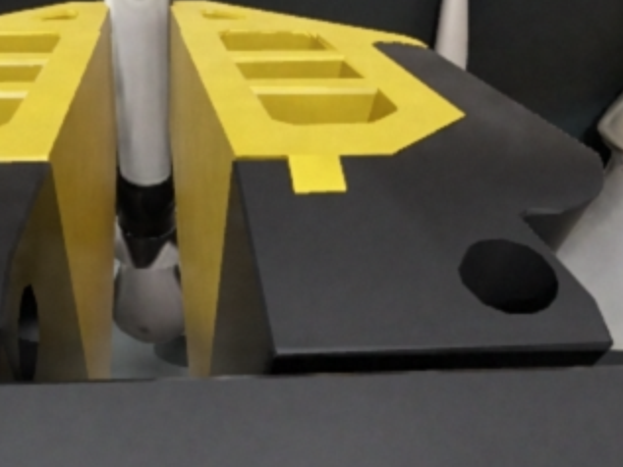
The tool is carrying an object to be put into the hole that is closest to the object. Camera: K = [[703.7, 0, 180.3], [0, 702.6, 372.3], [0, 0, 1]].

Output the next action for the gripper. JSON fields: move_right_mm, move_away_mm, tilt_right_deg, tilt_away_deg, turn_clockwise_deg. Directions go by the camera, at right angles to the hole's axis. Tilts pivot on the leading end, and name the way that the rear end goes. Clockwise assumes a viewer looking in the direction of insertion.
{"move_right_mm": 9.4, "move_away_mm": 2.6, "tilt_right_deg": 0, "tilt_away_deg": 1, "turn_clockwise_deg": 0}
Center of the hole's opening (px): [194, 351]
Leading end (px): [152, 337]
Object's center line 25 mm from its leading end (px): [150, 256]
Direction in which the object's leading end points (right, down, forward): [-0.02, 0.56, 0.83]
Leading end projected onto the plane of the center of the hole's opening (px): [152, 359]
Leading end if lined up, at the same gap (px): [195, 329]
